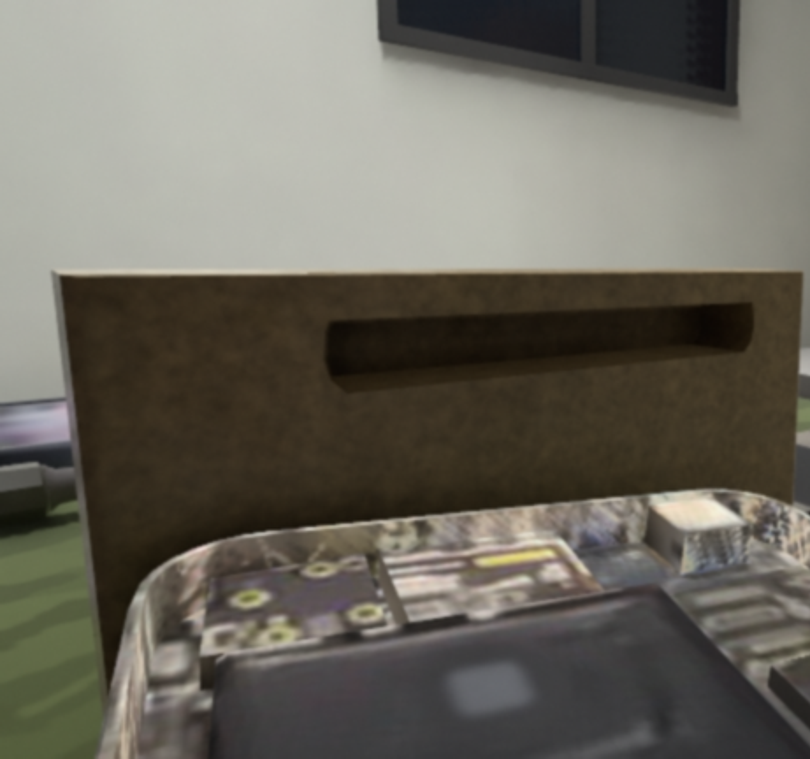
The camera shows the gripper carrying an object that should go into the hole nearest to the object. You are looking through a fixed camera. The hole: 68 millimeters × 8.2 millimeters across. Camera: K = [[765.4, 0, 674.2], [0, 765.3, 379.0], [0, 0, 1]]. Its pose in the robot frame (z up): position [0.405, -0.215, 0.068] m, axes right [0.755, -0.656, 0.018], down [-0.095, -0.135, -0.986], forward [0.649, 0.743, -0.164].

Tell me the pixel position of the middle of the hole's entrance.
(584, 339)

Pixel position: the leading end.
(509, 530)

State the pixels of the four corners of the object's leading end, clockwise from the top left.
(206, 533), (726, 484), (720, 528), (207, 594)

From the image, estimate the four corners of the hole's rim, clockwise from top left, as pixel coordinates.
(321, 321), (754, 302), (752, 351), (326, 395)

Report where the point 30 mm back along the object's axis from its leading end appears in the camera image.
(629, 693)

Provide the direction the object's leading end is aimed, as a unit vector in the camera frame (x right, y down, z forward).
[-0.48, -0.25, 0.84]

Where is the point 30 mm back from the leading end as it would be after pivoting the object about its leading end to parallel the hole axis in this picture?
(695, 636)

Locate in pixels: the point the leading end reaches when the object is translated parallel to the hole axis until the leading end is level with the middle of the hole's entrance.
(447, 495)

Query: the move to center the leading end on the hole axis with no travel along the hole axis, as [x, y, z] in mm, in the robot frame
[20.4, 0.0, 18.2]

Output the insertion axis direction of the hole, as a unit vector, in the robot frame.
[0.00, 1.00, 0.00]

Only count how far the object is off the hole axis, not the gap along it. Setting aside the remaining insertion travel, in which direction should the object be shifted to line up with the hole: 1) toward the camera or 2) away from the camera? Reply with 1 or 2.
2

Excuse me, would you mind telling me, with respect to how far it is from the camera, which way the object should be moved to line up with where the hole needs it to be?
Farther from the camera

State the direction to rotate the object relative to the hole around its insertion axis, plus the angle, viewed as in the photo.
counterclockwise, 3°

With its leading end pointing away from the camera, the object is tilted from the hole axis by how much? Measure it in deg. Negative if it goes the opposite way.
9

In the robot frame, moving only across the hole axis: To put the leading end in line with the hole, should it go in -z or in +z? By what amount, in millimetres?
+z, 18 mm

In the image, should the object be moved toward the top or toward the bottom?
Top

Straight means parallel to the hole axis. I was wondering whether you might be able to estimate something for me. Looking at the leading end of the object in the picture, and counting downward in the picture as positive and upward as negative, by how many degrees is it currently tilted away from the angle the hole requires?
-10°

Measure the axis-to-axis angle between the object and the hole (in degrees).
13 deg
